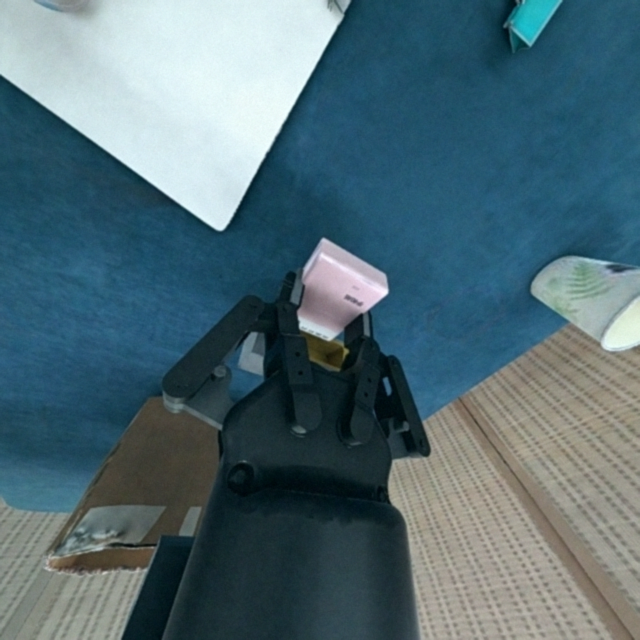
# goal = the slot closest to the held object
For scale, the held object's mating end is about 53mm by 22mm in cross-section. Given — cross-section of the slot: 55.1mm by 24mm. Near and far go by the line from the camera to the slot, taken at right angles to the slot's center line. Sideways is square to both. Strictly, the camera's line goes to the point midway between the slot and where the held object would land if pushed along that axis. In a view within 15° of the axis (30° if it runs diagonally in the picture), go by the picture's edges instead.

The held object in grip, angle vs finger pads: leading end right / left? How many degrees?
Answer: 0°
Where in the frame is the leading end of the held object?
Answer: (306, 323)
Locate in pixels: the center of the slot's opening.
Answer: (319, 347)
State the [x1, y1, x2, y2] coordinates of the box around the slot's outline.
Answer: [289, 324, 343, 369]
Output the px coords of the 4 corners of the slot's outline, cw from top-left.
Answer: (294, 324), (343, 346), (342, 369), (289, 348)
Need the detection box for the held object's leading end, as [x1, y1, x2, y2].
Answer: [276, 303, 330, 342]
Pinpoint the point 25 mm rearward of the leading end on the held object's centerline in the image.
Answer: (319, 307)
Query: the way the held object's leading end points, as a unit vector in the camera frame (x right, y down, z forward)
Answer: [-0.49, 0.52, 0.70]
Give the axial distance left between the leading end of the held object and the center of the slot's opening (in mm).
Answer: 3.5
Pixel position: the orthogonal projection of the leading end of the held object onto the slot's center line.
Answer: (321, 346)
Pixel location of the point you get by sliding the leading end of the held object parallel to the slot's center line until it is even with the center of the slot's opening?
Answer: (304, 324)
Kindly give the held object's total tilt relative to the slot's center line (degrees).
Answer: 6
